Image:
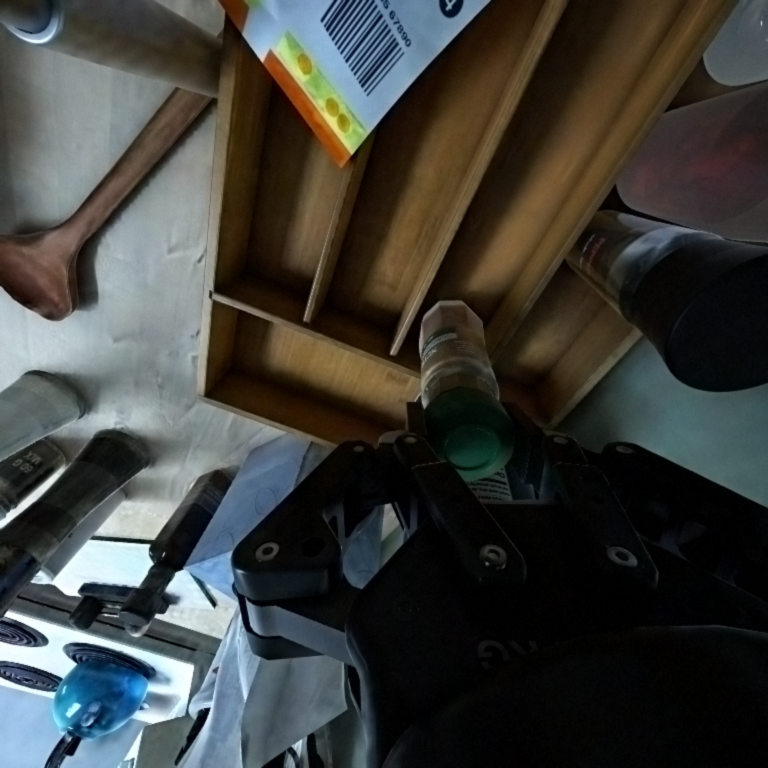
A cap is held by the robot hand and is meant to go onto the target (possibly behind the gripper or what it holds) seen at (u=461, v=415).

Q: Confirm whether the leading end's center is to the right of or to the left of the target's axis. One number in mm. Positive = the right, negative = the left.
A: 0
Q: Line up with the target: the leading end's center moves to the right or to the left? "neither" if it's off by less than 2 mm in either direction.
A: neither
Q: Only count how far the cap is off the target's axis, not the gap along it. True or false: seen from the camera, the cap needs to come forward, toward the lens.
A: False
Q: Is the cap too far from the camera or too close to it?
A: Too close to the camera, by 2 mm.
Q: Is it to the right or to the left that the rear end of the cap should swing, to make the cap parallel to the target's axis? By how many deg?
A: 6° left
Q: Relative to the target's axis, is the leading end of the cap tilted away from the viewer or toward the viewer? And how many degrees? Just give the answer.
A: 6° away
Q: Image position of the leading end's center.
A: (462, 425)
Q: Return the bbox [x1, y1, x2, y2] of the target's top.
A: [426, 386, 498, 441]
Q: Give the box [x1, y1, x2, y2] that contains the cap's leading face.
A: [419, 387, 506, 460]
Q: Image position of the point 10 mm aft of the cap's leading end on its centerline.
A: (466, 438)
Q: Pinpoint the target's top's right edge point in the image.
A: (498, 411)
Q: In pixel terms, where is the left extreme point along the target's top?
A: (426, 419)
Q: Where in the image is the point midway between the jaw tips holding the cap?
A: (458, 419)
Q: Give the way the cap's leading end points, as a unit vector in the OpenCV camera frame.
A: [0.03, -0.44, 0.90]
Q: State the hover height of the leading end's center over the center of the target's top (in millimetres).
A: 10
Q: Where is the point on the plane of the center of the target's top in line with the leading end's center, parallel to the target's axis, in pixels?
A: (460, 412)
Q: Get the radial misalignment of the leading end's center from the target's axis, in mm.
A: 2
